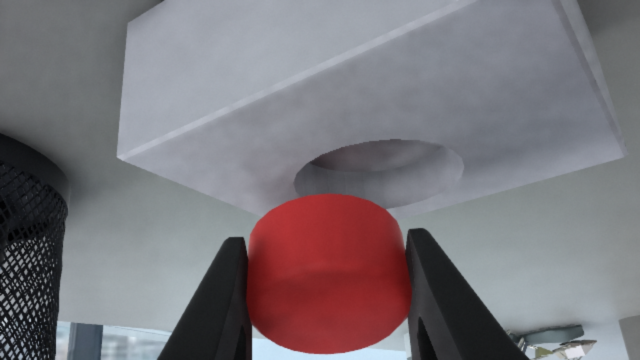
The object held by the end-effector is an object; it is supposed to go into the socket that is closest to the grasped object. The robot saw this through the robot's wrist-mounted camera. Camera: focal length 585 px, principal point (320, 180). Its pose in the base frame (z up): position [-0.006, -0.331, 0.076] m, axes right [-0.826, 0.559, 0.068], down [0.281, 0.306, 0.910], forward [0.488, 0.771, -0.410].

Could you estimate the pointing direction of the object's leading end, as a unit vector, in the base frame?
[0.18, 0.30, -0.94]

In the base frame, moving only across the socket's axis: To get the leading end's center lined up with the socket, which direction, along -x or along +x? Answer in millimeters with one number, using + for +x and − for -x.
-12.0

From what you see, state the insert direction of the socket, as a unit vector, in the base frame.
[0.00, 0.00, -1.00]

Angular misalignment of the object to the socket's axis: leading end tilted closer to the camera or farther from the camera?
farther

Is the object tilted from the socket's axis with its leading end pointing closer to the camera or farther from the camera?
farther

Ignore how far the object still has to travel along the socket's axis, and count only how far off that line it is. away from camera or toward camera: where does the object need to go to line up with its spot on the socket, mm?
toward camera, 3.8 mm

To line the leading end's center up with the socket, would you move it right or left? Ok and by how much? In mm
11.6 mm right

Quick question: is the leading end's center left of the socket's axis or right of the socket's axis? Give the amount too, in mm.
11.6 mm left
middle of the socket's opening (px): (378, 179)
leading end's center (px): (325, 246)
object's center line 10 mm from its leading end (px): (328, 289)
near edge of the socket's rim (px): (378, 140)
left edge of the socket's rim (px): (293, 187)
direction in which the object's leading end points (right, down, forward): [-0.04, -0.71, 0.71]
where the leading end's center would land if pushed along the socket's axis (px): (321, 192)
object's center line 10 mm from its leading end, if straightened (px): (329, 297)
